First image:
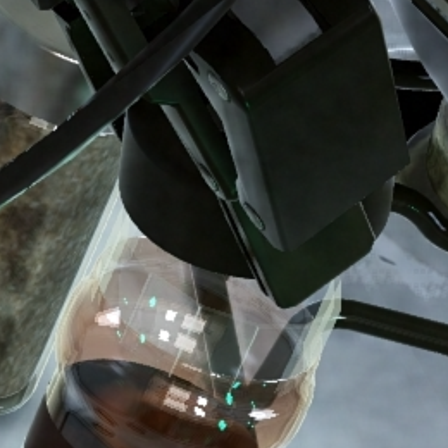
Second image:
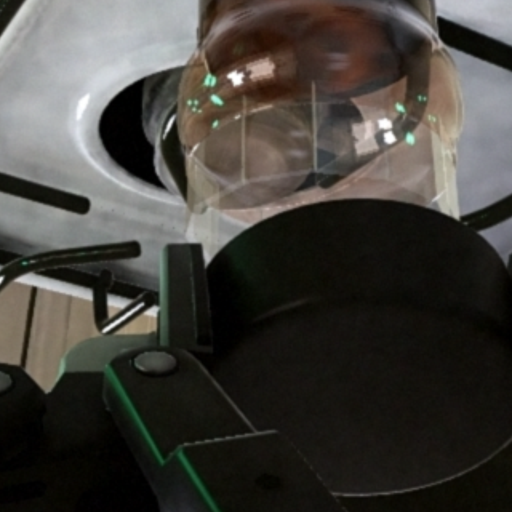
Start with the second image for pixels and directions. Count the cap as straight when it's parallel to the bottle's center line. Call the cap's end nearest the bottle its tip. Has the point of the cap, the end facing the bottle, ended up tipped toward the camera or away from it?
Away from it
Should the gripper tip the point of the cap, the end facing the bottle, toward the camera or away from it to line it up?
Toward the camera
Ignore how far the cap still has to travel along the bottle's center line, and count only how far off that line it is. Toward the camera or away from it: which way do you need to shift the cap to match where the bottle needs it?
Toward
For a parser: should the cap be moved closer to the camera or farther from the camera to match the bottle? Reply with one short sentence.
It should be moved closer to the camera.
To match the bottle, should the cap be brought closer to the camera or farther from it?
Closer
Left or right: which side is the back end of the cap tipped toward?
Right
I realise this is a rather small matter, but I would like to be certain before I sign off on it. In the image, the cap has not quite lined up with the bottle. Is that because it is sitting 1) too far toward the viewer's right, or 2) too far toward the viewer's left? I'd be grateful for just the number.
1
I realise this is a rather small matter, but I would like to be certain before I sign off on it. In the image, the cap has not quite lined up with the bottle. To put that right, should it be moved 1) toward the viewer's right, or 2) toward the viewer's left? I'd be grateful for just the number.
2
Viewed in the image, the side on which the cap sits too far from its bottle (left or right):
Right
